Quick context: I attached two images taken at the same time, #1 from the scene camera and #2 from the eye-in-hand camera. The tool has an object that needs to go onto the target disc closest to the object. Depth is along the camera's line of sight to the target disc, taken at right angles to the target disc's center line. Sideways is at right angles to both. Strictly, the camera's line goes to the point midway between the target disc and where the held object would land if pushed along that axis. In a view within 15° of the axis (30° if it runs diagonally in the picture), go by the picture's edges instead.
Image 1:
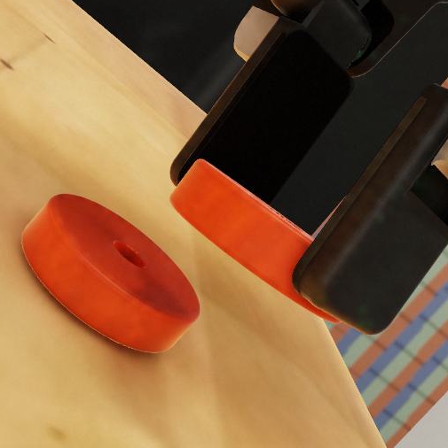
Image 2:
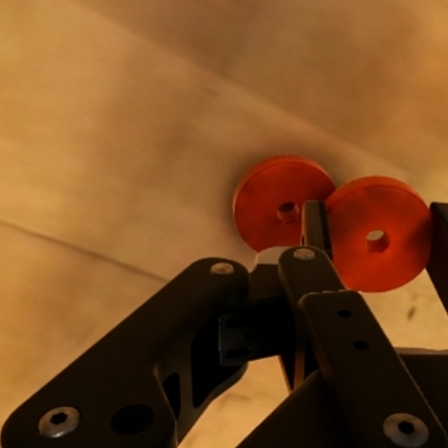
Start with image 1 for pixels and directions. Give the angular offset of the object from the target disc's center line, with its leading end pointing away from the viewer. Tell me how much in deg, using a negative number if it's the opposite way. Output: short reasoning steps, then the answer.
Leading end at (254, 261)
10 mm back along its center line: (287, 215)
If it were straight, that would be at (292, 219)
The difference has a component of 1.0 px away from the viewer
At about 0.82 px/mm, that's 1.0 / 0.82 = 1.2 mm
Its tail end leans asin(1.2 / 10) = 7° that way, so its leading end points toward the viewer
Answer: -7
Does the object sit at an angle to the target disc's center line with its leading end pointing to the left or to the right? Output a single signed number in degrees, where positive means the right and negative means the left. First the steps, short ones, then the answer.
Leading end at (254, 261)
10 mm back along its center line: (287, 215)
If it were straight, that would be at (292, 219)
The difference has a component of 5.3 px to the left
At about 5.71 px/mm, that's 5.3 / 5.71 = 0.9 mm
Its tail end leans asin(0.9 / 10) = 5° that way, so its leading end points to the right
Answer: +5
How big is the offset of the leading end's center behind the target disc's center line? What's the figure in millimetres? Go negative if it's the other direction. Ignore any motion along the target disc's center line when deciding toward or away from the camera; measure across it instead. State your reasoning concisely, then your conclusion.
Image 1: leading end at (254, 261), target disc at (130, 254)
Image 2: leading end at (372, 229), target disc at (288, 213)
Let g be the gap along the axis, d the offset away from image 1's camera, and s the offset to the right in image 1
s ≈ 18.1 mm
In image 1 it looks 12.5 mm out along the axis: 0.95 g + 0.3 d - 0.02 s = 12.5
In image 2 it looks 14.3 mm out along the axis: 0.43 g - 0.81 d - 0.4 s = 14.3
Solving: g = 18.8 mm, d = -16.6 mm
Answer: -16.6
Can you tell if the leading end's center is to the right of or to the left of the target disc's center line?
Right
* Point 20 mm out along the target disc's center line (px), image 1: (196, 179)
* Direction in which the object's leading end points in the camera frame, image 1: [-0.59, 0.81, -0.03]
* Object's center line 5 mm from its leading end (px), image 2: (375, 235)
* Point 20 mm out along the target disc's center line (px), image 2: (298, 239)
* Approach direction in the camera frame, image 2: [-0.18, -0.38, 0.91]
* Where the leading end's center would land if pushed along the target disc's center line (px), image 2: (357, 206)
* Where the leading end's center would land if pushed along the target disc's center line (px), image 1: (184, 338)
